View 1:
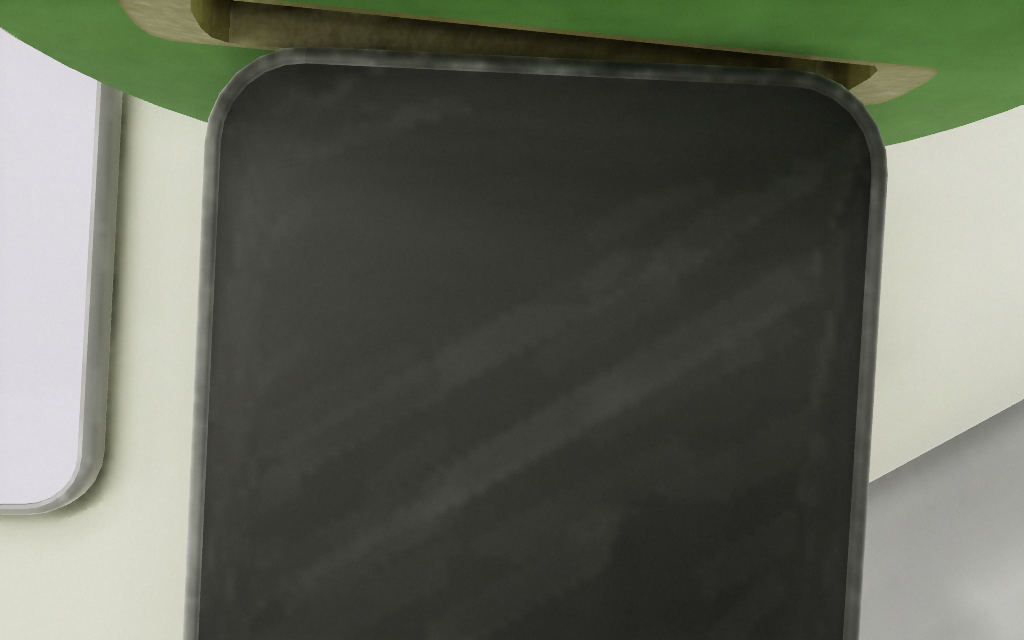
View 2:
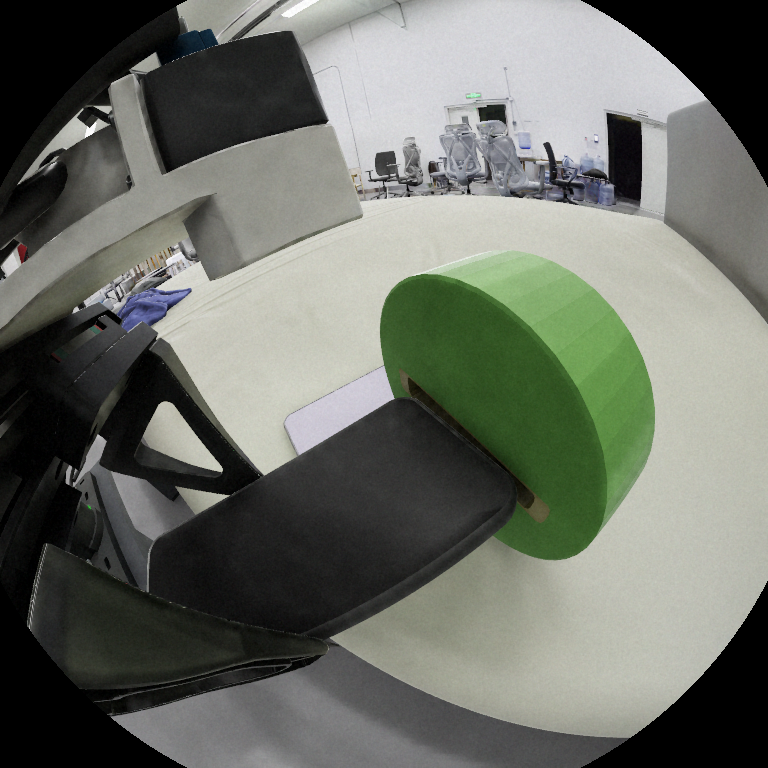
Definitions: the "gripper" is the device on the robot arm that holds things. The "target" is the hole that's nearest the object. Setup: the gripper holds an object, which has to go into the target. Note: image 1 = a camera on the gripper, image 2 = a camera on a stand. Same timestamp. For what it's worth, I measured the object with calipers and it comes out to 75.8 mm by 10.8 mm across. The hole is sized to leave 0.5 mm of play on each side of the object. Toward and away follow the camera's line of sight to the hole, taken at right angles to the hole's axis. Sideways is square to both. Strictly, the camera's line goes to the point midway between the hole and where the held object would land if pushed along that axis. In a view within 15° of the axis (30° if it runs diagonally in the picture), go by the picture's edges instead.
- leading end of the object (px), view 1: (548, 64)
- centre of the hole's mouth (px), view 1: (547, 54)
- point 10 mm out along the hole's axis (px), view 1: (543, 140)
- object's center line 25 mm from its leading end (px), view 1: (536, 282)
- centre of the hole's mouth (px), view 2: (462, 436)
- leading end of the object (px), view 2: (460, 438)
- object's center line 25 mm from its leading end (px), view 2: (407, 474)
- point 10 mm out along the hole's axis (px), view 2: (442, 449)
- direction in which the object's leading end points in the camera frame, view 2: [0.84, -0.49, 0.23]
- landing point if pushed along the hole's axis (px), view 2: (462, 436)
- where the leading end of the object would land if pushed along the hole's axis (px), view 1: (548, 53)
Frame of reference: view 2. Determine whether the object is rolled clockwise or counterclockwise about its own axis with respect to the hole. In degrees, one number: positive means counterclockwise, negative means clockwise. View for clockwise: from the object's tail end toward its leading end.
9
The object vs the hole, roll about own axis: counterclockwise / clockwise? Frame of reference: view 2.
counterclockwise
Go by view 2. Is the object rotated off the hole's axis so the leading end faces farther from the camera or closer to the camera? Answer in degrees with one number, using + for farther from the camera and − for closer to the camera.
-4
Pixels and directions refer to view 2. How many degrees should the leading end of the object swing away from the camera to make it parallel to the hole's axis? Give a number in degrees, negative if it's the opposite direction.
4
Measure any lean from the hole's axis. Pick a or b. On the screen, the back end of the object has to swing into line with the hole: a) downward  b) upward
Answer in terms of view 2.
b
